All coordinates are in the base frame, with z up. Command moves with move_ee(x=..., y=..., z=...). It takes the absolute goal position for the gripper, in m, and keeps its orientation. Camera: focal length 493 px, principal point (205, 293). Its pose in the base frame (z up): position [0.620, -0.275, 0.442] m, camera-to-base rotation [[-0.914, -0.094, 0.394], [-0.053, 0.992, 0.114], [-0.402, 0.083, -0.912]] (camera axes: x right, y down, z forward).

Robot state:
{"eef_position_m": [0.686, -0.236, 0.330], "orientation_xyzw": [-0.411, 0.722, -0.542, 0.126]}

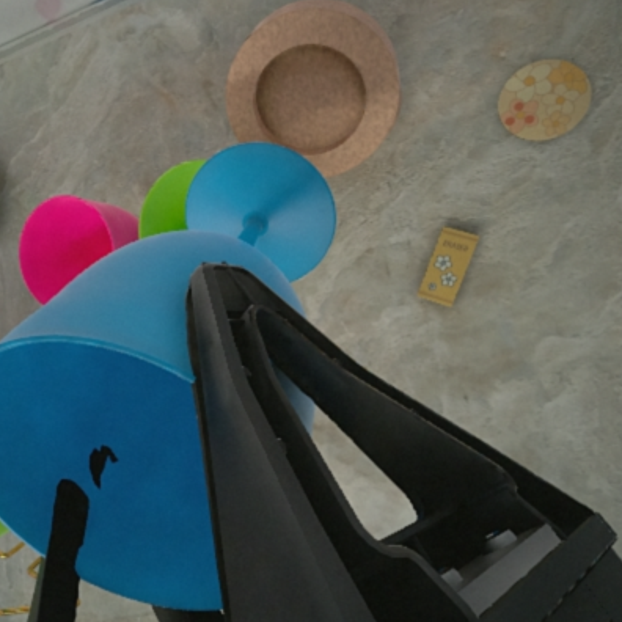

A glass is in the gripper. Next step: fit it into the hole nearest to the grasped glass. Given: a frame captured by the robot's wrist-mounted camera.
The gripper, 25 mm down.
move_ee(x=0.686, y=-0.236, z=0.305)
